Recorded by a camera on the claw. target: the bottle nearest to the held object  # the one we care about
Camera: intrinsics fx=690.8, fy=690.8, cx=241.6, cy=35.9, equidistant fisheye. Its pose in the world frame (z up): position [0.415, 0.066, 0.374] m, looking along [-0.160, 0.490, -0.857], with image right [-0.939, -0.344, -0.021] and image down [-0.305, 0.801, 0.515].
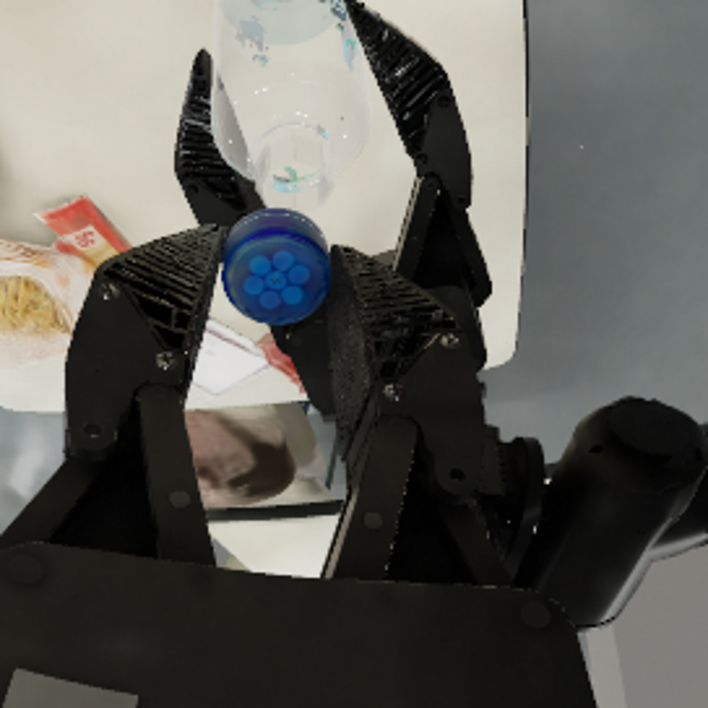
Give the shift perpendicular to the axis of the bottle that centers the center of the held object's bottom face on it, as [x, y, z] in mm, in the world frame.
[-6.3, -2.3, 0.0]
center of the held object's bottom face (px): [276, 255]
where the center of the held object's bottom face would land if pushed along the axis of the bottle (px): [274, 188]
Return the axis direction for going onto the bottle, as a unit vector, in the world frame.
[0.00, 0.00, -1.00]
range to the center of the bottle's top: 22.7 cm
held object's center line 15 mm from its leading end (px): [276, 278]
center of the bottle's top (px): [295, 188]
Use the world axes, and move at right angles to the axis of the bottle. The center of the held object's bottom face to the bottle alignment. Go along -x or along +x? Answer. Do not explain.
-x
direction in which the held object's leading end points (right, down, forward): [0.04, -0.11, 0.99]
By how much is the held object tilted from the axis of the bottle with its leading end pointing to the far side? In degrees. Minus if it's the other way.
25
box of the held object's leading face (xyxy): [223, 207, 328, 301]
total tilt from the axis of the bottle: 25°
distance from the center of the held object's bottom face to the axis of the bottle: 6.7 mm
